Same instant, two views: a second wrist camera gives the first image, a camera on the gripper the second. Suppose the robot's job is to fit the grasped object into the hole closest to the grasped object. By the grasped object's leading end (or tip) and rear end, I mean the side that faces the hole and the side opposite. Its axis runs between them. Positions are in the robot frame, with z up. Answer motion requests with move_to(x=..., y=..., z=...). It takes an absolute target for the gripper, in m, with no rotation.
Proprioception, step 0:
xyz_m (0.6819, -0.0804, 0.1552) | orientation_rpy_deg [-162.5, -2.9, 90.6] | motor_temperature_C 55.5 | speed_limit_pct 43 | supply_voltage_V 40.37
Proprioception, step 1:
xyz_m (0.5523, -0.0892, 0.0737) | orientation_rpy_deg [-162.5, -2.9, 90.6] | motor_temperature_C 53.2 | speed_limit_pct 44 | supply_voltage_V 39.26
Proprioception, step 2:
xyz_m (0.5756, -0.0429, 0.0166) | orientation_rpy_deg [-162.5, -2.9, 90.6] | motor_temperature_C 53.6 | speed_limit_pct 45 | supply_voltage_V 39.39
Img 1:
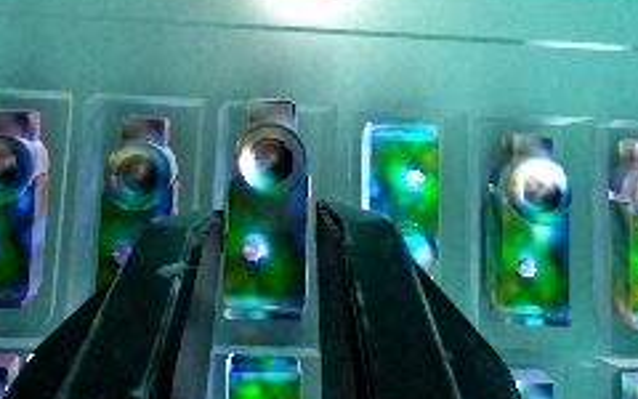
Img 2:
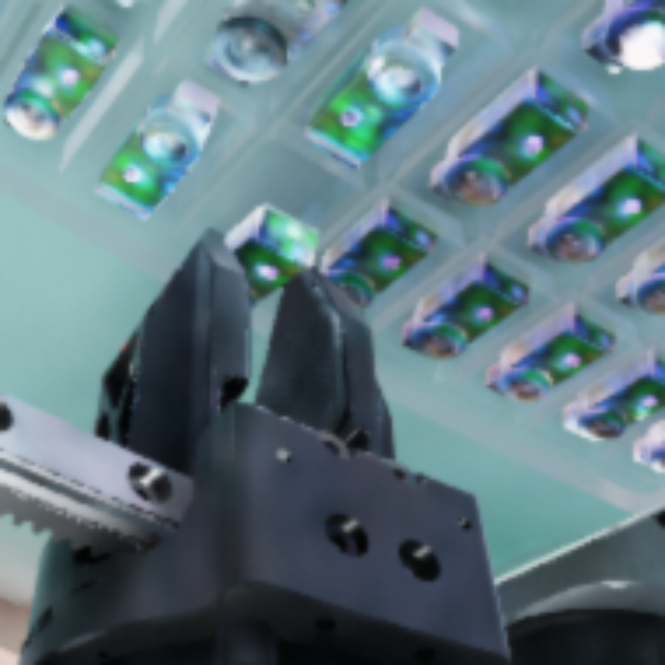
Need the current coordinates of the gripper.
(0.5756, -0.0429, 0.0166)
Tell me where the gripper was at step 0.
(0.6819, -0.0804, 0.1552)
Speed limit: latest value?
45%
